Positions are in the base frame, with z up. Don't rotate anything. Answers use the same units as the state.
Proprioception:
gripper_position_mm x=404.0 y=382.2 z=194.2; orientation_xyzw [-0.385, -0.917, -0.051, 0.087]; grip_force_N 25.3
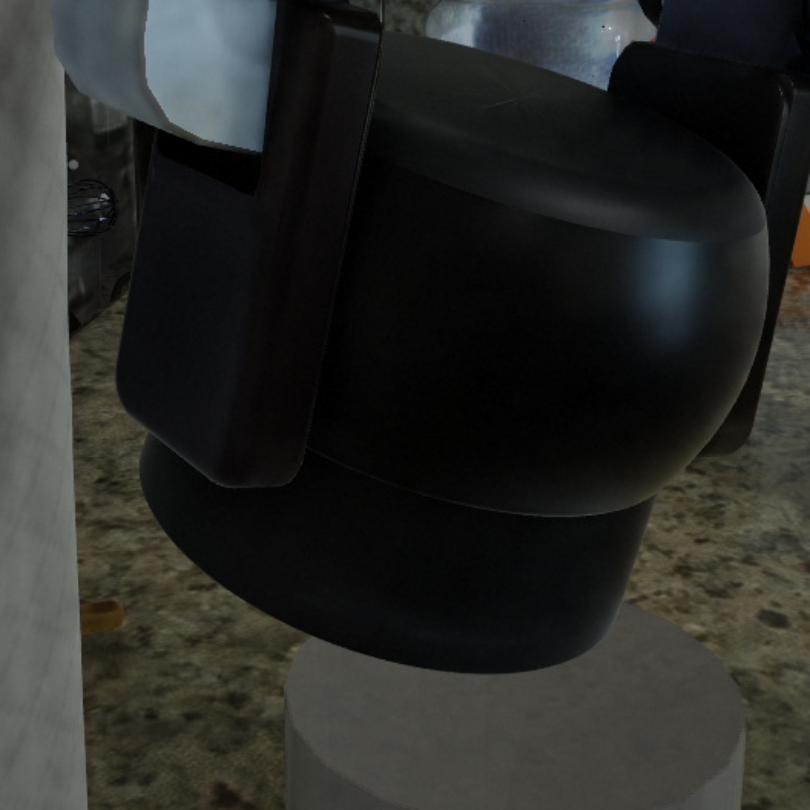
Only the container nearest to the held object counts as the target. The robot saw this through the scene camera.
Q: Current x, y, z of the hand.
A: x=404.0 y=382.2 z=194.2

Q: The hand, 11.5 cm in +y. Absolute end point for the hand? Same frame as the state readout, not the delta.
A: x=404.0 y=497.2 z=194.2
